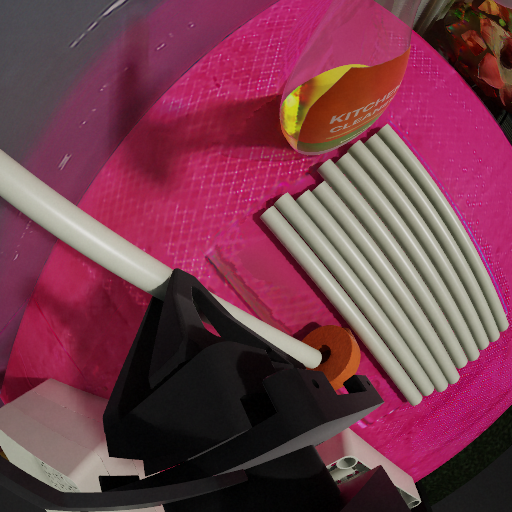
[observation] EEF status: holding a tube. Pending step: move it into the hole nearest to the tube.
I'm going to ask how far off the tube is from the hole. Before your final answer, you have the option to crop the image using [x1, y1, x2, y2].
[260, 290, 360, 390]
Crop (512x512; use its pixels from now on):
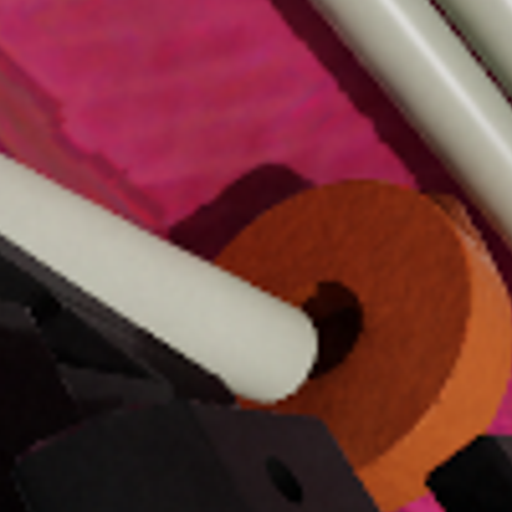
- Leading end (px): (271, 352)
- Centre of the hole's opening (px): (313, 329)
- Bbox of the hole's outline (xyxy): [266, 279, 362, 380]
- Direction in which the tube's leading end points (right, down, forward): [0.67, 0.51, 0.54]
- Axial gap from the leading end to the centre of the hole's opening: 9.3 mm
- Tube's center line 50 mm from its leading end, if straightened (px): (97, 221)
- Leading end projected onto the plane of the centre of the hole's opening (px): (298, 372)
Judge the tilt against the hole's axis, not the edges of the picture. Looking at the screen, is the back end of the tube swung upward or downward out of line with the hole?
downward
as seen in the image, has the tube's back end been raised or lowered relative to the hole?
it's been lowered.
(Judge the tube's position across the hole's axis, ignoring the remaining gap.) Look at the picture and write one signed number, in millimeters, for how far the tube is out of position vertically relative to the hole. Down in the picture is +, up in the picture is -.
+7.7 mm
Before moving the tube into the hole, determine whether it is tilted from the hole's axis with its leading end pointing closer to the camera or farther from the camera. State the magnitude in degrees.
Farther, 5.5°
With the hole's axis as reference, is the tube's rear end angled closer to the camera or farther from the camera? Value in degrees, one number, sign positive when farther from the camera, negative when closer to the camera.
-5.5
